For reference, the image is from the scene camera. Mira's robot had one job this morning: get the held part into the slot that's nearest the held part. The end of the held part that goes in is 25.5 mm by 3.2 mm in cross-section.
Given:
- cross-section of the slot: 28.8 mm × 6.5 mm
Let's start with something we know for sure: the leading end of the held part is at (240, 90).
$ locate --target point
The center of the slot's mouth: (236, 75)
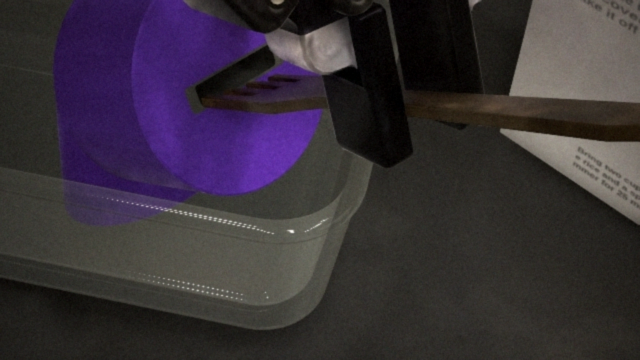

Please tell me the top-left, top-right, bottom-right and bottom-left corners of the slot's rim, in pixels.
(194, 86), (269, 43), (276, 64), (202, 108)
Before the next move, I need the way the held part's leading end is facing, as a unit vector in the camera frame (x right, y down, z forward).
[-0.49, -0.09, 0.87]
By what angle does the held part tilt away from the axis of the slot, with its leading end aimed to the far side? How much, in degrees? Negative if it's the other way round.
+11
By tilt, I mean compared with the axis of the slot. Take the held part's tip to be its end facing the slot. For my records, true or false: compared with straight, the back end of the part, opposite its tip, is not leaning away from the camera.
True
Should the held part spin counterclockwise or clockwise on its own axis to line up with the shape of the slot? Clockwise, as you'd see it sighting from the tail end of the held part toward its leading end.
Counterclockwise
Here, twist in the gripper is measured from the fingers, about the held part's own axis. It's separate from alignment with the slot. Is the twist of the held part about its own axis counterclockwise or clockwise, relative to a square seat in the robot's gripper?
Clockwise
